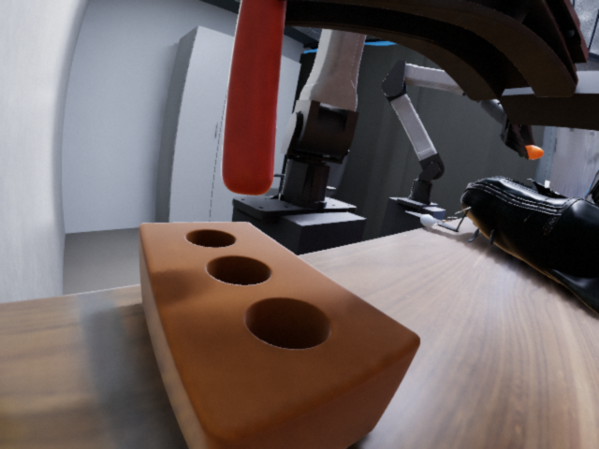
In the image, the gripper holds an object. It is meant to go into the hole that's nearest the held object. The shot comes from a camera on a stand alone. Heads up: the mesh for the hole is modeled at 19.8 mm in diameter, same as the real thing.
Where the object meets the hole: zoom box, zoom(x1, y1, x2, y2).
zoom(70, 10, 440, 380)
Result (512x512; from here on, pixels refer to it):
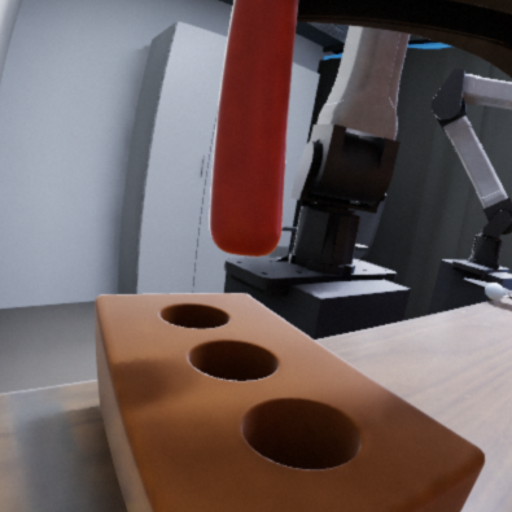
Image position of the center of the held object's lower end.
[245, 255]
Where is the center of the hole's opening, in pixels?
[233, 358]
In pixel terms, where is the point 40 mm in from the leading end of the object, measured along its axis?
[266, 61]
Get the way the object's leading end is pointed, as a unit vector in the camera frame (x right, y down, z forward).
[-0.11, 0.96, 0.26]
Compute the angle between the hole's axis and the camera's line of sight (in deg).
64°
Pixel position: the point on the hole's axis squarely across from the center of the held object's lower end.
[245, 255]
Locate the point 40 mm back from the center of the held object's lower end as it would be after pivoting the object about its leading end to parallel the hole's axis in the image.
[278, 61]
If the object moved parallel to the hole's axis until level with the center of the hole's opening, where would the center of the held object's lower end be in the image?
[233, 358]
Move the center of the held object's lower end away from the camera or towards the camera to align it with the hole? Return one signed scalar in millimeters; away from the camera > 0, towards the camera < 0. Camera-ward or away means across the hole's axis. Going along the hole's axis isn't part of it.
0.0
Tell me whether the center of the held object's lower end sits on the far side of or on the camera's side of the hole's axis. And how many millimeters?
0.0 mm
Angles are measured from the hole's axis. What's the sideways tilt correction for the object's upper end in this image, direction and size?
Right, 4°
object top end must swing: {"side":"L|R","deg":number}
{"side":"R","deg":4}
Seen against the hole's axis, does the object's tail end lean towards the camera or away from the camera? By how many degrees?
away, 1°
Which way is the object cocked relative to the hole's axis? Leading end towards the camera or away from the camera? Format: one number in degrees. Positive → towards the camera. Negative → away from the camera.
1
